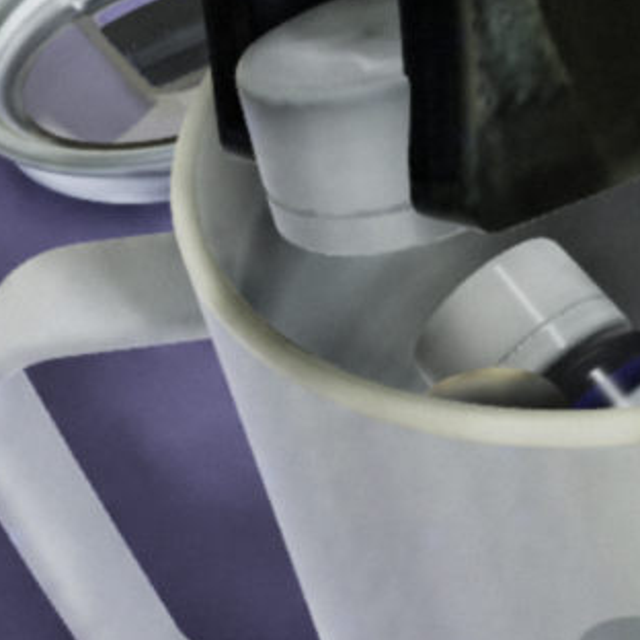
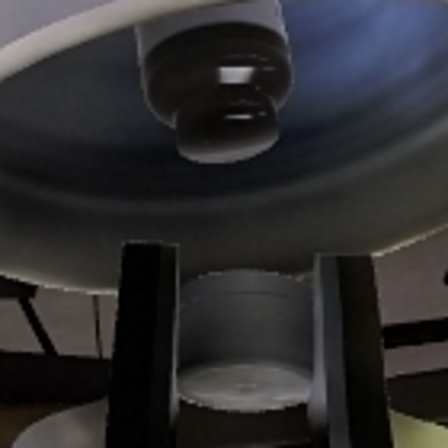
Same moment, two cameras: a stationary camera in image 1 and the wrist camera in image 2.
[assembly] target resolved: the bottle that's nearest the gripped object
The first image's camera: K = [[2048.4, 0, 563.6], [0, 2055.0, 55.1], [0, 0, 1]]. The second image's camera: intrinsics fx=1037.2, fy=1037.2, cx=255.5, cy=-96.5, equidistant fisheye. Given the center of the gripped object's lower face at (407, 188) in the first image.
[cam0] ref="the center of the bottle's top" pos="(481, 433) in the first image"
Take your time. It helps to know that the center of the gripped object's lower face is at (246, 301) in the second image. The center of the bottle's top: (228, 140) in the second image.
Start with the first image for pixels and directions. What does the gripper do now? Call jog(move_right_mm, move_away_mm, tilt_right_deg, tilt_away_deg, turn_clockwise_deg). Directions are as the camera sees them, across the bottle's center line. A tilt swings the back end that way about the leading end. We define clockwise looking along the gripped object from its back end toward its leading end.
jog(0.7, -1.4, 0, -12, 0)
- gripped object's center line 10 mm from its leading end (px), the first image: (377, 74)
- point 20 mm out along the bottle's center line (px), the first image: (435, 258)
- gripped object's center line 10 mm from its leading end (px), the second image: (246, 366)
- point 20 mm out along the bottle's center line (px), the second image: (249, 260)
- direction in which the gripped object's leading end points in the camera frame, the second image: [0.00, -0.68, 0.73]
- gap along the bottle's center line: 26.4 mm
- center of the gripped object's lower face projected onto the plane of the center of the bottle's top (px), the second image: (218, 140)
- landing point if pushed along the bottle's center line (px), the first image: (471, 424)
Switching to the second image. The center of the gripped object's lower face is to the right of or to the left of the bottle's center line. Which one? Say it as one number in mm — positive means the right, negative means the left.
-1.5
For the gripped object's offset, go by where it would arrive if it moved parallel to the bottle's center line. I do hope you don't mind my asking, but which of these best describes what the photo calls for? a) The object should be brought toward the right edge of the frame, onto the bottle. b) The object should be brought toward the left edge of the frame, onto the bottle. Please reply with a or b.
a
